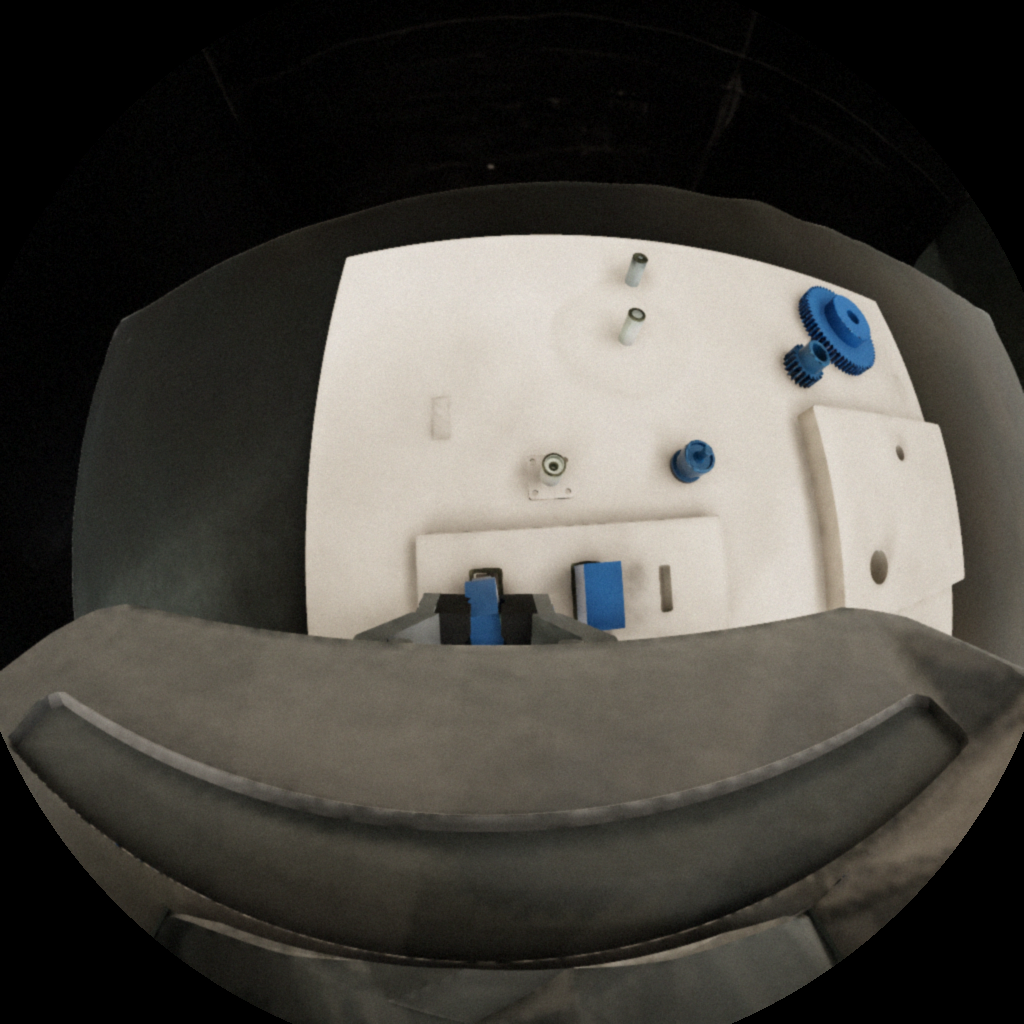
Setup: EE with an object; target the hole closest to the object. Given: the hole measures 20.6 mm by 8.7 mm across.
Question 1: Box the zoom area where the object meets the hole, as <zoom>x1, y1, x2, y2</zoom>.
<zoom>450, 530, 570, 650</zoom>
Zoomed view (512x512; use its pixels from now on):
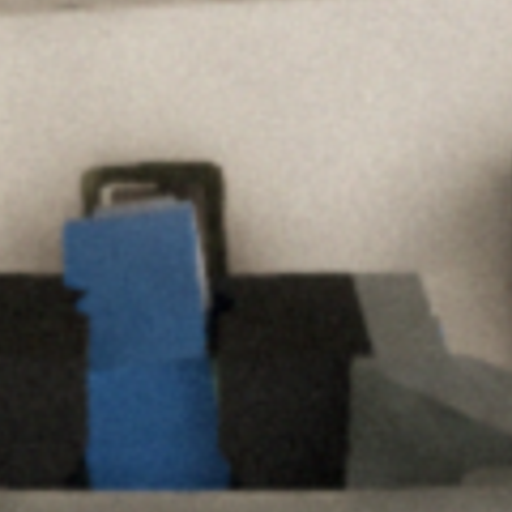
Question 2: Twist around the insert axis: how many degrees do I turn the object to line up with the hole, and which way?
6.1°, clockwise
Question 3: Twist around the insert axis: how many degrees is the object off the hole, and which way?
6.1°, counterclockwise
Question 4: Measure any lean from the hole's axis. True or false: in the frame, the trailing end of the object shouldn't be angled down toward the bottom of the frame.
True
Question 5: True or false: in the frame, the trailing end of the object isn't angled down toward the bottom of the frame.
False
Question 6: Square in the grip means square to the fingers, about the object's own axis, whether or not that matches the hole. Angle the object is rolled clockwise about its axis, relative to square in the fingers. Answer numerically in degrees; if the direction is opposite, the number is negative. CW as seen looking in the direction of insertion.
-9.8
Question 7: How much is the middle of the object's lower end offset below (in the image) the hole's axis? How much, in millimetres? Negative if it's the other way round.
0
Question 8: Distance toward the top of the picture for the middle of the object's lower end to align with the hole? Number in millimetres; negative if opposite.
0
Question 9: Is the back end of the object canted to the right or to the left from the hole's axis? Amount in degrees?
Right, 3.8°
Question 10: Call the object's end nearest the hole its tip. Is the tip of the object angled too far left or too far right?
Too far left
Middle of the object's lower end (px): [153, 312]
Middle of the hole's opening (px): [158, 308]
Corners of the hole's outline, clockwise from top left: [98, 185], [204, 179], [218, 430], [112, 434]
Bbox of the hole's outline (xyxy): [98, 179, 218, 434]
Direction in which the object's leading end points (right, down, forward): [-0.06, -0.07, 1.00]
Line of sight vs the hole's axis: 5.2°
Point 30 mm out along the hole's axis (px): [123, 333]
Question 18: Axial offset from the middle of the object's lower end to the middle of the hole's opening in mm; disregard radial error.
Unclear when looking along the axis: about 0 to 13 mm. A look from the side would help.
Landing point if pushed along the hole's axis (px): [156, 310]
